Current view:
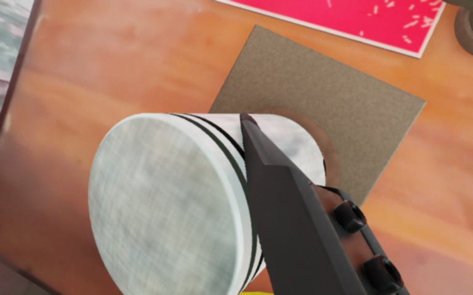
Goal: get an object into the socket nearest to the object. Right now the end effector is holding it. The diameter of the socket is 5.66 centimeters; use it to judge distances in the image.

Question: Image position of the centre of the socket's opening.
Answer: (270, 172)
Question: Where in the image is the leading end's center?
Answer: (265, 174)
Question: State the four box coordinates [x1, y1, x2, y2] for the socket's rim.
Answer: [219, 118, 327, 226]
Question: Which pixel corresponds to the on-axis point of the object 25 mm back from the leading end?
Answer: (238, 185)
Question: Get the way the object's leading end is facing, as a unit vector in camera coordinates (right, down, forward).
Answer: [0.53, -0.10, 0.84]
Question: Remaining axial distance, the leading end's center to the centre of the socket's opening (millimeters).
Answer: Unclear from nearly end-on: roughly 7 to 23 mm. A look from the side would settle it.
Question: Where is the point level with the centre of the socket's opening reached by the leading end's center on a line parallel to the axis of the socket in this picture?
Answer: (270, 172)
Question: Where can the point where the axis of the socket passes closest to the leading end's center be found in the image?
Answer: (265, 174)
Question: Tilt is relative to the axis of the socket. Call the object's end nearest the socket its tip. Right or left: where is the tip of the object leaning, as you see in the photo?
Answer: right
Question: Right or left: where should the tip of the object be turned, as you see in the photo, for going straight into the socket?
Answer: left
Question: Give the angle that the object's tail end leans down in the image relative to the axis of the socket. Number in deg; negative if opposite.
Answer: 7
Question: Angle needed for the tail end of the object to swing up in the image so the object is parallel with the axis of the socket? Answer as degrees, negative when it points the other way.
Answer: 7
